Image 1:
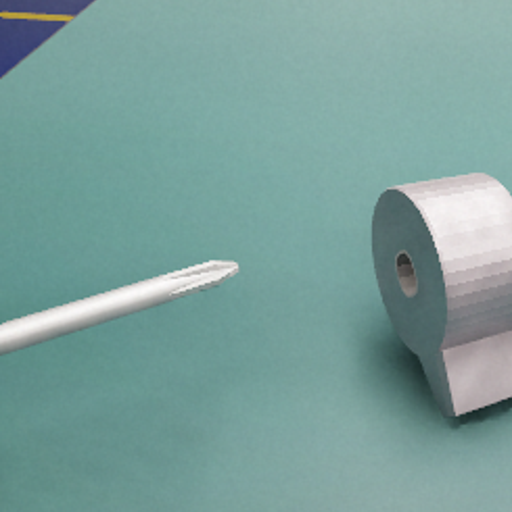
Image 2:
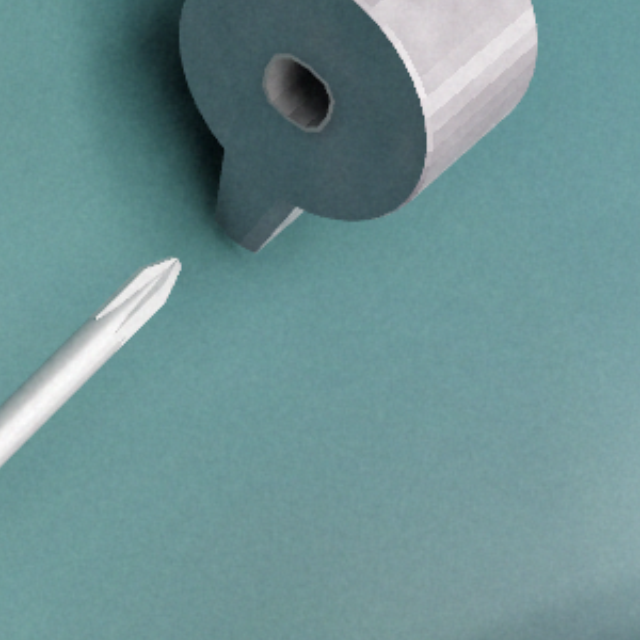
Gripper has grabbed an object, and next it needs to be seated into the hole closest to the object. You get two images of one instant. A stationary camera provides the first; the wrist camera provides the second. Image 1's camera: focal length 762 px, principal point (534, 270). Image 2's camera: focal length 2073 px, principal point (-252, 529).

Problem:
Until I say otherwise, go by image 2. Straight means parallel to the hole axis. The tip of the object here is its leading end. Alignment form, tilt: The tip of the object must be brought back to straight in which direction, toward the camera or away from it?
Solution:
The tip must be brought back 6° away from the camera.
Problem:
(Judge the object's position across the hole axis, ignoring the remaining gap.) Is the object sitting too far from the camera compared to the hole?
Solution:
No
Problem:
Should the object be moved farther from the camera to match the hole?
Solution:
Yes
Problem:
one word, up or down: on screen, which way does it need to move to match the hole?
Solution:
up
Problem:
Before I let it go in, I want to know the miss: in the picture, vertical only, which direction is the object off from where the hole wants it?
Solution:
Down
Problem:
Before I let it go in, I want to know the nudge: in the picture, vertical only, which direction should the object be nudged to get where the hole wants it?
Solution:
Up
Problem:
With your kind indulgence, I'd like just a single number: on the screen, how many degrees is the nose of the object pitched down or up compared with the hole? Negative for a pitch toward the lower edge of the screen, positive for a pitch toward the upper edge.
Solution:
+4°
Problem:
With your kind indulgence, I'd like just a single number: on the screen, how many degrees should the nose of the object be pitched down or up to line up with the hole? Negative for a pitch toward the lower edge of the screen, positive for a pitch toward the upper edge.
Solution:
-4°
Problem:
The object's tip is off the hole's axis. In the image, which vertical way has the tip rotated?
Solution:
Up
